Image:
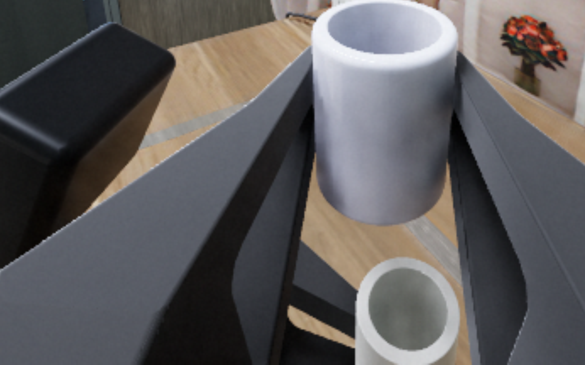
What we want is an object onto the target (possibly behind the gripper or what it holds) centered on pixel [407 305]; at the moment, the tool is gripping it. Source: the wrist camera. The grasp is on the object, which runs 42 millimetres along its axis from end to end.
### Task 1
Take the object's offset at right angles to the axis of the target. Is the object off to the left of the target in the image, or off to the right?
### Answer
It's off to the left.
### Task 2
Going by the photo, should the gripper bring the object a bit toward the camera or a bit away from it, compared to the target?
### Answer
A bit toward the camera, 12 mm.
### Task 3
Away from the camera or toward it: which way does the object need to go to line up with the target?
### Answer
toward
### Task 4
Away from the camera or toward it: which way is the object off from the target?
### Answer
away
